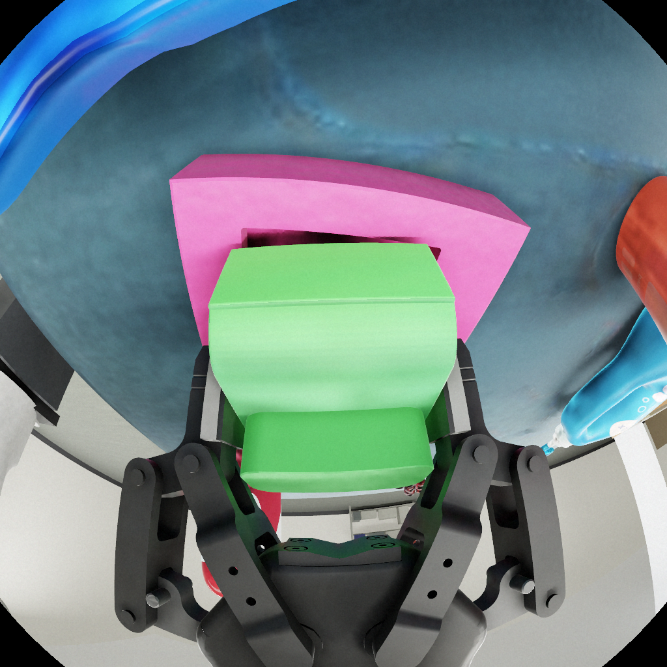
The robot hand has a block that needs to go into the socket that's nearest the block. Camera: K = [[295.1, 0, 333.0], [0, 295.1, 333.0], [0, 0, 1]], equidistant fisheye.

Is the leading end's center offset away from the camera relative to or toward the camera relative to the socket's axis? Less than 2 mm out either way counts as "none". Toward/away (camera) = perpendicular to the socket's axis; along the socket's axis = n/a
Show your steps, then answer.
Leading end at x=331, y=316, socket at x=332, y=311
Gap along the axis ≈ 5.8 mm
Pushed straight in, it lands at x=330, y=306
Its miss has a component of 5.4 px toward the camera
Scale that way ≈ 1.9 px/mm
Offset = 5.4 / 1.9 = 2.8 mm
Final answer: toward
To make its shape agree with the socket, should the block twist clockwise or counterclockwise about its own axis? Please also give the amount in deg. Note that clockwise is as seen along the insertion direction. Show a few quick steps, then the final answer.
Across its leading end, its midline runs from x=249, y=319 to x=412, y=314
Matched to the socket, that would run from x=247, y=310 to x=409, y=323
So it's rolled about 9° counterclockwise
Final answer: clockwise, 9°
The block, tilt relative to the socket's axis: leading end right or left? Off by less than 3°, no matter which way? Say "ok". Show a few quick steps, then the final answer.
Leading end at x=331, y=316
50 mm back along its center line: x=336, y=447
If it were straight, that would be at x=340, y=447
The difference has a component of 4.1 px left
At about 3.73 px/mm, that's 4.1 / 3.73 = 1.1 mm
Its tail end leans asin(1.1 / 50) = 1° that way, so its leading end points right
Final answer: ok
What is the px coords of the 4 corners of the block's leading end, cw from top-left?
x=230, y=249, x=428, y=244, x=400, y=363, x=263, y=367
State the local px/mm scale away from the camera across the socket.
1.9
